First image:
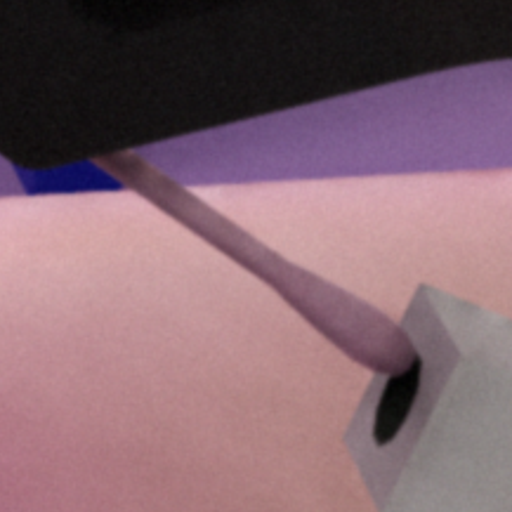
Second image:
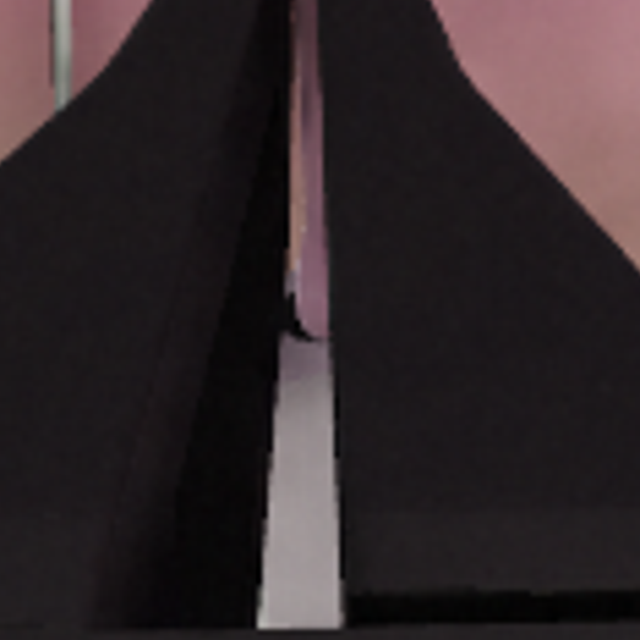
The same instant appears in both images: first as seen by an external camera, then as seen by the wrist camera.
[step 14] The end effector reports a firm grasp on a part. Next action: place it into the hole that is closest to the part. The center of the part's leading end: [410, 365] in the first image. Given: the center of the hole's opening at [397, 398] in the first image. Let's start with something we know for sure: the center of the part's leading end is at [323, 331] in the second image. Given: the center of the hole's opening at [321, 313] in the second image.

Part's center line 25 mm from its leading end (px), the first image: [151, 181]
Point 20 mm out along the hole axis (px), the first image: [152, 301]
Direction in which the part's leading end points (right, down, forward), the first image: [0.68, 0.48, 0.55]
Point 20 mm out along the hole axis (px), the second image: [315, 99]
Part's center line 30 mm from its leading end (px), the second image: [313, 65]
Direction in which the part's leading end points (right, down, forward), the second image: [-0.04, 0.74, 0.67]
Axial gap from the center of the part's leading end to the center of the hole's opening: 0.6 mm
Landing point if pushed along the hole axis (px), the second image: [323, 337]
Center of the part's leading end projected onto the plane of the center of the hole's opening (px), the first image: [417, 368]
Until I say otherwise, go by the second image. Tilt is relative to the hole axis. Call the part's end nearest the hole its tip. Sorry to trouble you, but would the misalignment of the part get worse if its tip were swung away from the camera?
Yes
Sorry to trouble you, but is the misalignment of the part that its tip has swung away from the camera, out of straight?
Yes
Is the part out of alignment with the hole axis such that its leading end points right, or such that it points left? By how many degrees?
Right, 0.5 degrees
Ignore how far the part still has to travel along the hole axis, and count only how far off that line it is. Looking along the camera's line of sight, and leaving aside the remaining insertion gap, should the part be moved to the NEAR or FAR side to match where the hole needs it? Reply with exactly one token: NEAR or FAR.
FAR
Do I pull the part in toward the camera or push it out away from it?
Push it out away from the camera, 3.1 mm.
